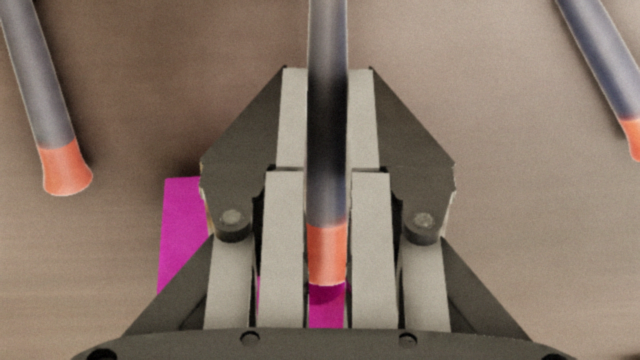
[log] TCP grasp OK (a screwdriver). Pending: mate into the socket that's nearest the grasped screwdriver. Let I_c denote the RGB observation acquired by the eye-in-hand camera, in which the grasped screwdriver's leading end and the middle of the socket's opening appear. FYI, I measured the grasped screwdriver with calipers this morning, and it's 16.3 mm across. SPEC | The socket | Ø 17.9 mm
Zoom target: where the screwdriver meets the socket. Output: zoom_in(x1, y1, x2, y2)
zoom_in(170, 60, 470, 360)
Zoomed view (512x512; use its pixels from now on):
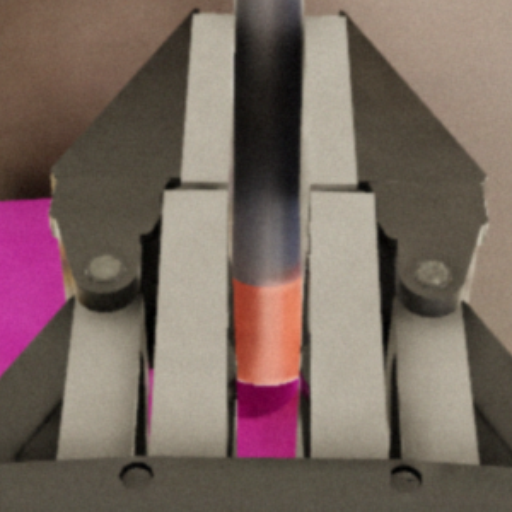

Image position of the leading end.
(265, 360)

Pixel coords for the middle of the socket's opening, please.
(245, 378)

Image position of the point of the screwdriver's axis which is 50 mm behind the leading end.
(267, 78)

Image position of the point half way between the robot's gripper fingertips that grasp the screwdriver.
(267, 93)

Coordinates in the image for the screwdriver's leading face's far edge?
(265, 334)

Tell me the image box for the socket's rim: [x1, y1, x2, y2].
[191, 340, 298, 418]

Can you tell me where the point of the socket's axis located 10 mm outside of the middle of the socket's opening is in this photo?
(245, 336)

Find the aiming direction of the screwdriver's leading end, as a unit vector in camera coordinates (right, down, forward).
[-0.01, 0.90, 0.43]

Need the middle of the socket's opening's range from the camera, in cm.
22.4 cm

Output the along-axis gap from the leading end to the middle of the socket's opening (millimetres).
4 mm

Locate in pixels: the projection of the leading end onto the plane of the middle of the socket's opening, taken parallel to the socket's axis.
(264, 376)

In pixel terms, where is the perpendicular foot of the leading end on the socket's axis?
(245, 361)

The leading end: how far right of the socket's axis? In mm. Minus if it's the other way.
+3

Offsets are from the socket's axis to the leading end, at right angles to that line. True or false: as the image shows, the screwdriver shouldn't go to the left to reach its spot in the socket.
False

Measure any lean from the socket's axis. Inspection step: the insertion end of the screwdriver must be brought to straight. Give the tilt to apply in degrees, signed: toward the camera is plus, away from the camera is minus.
-13°

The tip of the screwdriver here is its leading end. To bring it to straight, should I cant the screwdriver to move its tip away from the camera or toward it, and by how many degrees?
Tip away from the camera, 13°

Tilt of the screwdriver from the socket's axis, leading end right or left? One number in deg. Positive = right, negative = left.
+1
